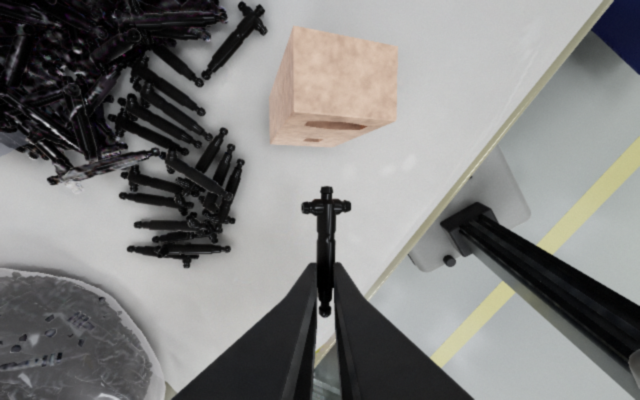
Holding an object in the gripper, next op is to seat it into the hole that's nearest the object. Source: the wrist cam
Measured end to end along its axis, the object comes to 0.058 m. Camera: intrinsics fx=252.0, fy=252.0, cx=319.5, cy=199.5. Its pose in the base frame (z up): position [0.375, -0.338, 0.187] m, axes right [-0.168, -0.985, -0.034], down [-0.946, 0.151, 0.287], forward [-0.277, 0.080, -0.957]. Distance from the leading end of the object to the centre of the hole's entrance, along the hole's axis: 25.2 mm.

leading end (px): (326,186)
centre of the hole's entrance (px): (335,125)
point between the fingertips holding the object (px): (325,273)
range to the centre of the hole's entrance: 11.0 cm
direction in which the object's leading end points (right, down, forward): [0.01, -0.99, -0.12]
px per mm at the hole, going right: 2.4
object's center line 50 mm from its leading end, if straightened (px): (326,302)
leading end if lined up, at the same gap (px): (335,186)
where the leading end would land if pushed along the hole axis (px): (327,125)
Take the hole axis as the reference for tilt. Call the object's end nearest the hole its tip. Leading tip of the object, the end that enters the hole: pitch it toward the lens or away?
Away
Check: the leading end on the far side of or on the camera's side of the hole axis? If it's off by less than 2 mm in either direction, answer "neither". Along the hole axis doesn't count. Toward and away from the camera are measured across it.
neither
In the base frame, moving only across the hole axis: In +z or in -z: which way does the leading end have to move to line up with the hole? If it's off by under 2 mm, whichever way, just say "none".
none
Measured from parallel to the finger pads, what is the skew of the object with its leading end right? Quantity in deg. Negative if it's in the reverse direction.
2
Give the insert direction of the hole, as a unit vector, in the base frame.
[0.96, -0.16, -0.23]
